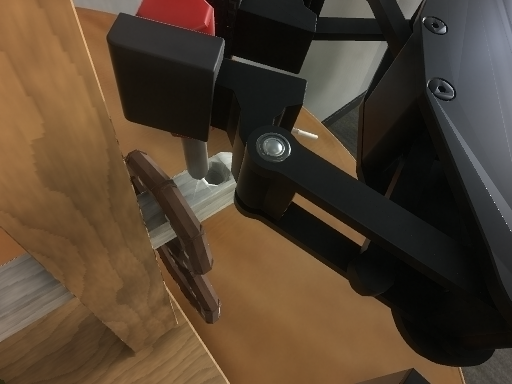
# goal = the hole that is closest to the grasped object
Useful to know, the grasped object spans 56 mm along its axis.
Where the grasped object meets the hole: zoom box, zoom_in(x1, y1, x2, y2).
zoom_in(160, 110, 260, 210)
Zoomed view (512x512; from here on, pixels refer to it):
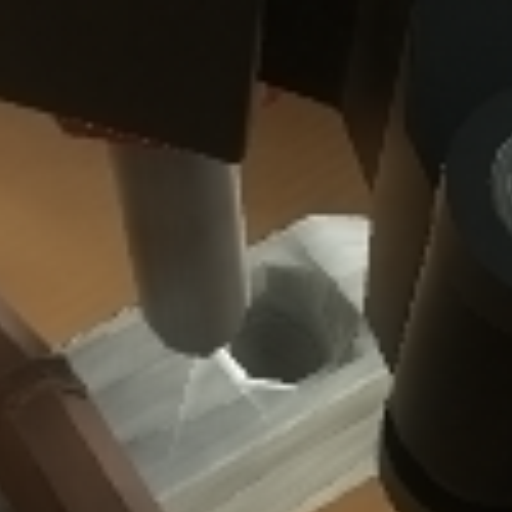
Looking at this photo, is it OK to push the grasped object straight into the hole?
Not yet. Tilt the grasped object's top 3 degrees right and 3 degrees away from the camera, pivoting on its bottom. Shift the grasped object 5 mm right and 3 mm away from the camera. Then guide it straight in.
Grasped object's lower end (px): (201, 341)
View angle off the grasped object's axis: 32 degrees
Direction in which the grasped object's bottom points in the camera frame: [-0.06, 0.49, 0.87]
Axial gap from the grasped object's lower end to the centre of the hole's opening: 3 mm
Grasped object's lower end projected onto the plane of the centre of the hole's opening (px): (203, 369)
